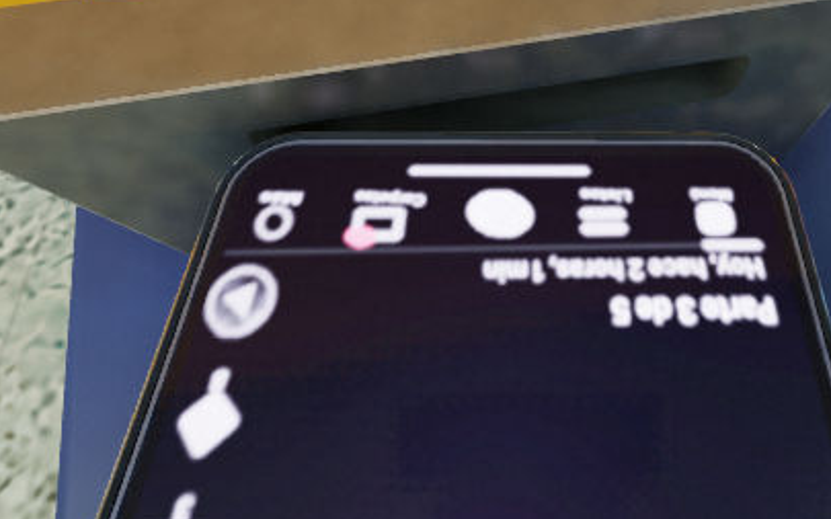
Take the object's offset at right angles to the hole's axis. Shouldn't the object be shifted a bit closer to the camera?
No

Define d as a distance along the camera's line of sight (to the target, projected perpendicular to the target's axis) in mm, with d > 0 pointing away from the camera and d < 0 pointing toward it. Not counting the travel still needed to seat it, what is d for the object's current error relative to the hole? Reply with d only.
-2.2

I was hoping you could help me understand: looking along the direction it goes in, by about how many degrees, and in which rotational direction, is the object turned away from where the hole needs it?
3° clockwise

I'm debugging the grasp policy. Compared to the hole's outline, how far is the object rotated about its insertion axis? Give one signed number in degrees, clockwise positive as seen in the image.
3°

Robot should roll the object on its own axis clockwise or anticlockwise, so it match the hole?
anticlockwise

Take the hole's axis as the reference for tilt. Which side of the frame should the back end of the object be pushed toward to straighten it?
Right

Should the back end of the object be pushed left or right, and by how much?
Right, 9°
